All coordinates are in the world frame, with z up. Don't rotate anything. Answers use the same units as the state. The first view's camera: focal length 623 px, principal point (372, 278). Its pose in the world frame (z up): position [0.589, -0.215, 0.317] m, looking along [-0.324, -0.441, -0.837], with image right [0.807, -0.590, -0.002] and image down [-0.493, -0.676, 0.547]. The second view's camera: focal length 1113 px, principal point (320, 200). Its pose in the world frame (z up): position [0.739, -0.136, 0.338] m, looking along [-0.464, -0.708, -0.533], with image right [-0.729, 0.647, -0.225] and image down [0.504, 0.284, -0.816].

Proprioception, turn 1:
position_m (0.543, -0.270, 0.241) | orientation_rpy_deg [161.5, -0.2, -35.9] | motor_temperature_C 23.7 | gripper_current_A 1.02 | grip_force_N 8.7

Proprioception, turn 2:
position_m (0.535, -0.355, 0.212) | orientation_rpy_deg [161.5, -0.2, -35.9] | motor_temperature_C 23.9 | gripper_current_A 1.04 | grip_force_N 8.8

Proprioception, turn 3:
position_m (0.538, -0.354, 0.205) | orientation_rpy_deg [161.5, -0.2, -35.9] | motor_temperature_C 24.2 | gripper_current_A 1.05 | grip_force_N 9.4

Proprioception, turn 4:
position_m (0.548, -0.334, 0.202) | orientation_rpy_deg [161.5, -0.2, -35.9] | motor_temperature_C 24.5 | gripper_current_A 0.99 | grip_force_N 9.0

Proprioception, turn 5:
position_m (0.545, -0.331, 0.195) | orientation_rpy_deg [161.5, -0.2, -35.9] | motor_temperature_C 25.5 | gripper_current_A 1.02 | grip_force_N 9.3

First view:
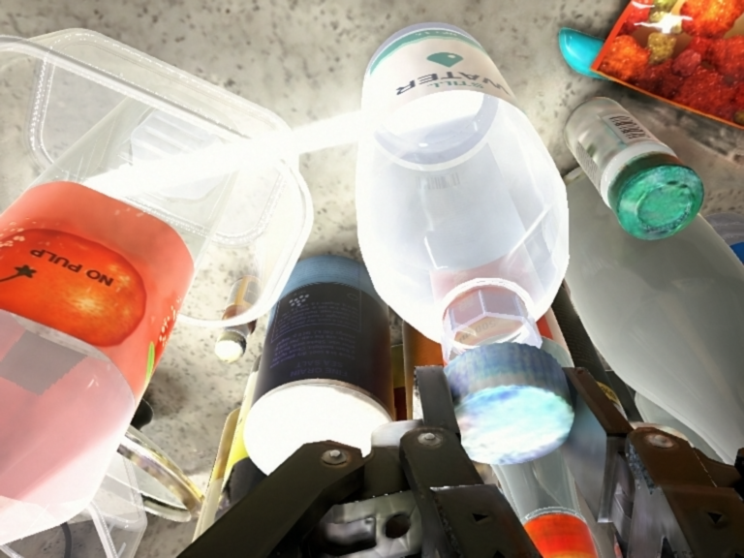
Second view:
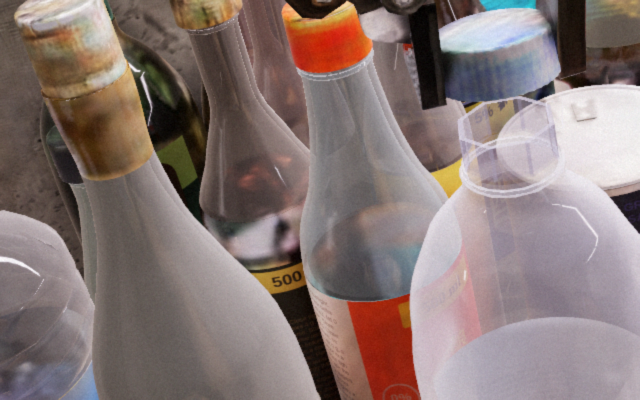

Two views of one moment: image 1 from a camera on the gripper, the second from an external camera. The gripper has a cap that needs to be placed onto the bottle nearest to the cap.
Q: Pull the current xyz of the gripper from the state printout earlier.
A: (0.545, -0.331, 0.195)
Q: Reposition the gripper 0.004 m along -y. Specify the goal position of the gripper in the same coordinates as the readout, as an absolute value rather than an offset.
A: (0.545, -0.335, 0.195)
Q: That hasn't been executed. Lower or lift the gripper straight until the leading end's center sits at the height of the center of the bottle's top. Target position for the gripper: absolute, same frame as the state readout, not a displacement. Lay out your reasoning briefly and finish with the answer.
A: Now at (0.545, -0.331, 0.195)
Move by (0.000, 0.000, -0.014)
x: 0.545 + 0.000 = 0.545
y: -0.331 + 0.000 = -0.331
z: 0.195 - 0.014 = 0.181
So: (0.545, -0.331, 0.181)
